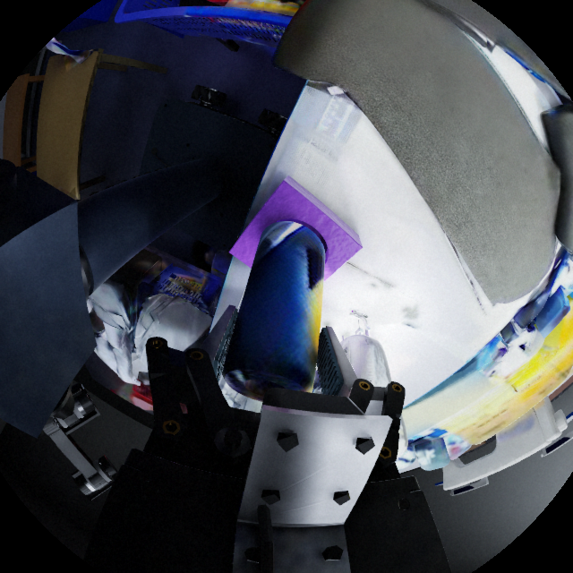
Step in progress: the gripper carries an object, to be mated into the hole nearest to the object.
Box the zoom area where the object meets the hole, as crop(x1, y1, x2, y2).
crop(160, 120, 410, 370)
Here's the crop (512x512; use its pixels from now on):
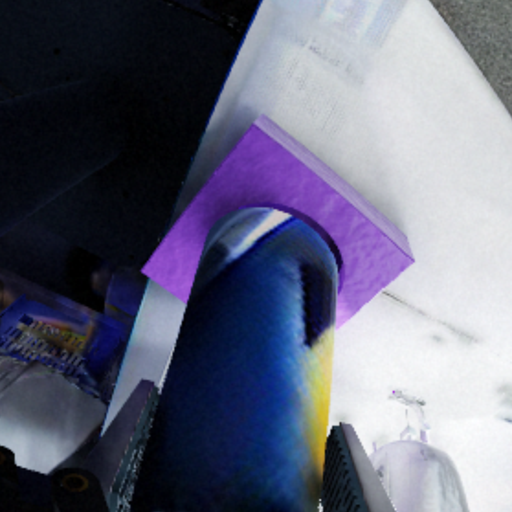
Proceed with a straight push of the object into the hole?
No. Swing the object's tail end 4° left and 4° toward the camera, pivoting on its leading end. Shift the object 4 mm right and 3 mm away from the camera. Then guide it straight in.
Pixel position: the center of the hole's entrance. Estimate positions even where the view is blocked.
(280, 261)
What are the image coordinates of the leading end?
(272, 261)
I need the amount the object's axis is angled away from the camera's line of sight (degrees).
30°
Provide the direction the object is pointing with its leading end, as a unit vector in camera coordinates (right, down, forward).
[0.08, -0.63, 0.77]
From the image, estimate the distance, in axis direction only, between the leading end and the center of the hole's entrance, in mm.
10 mm
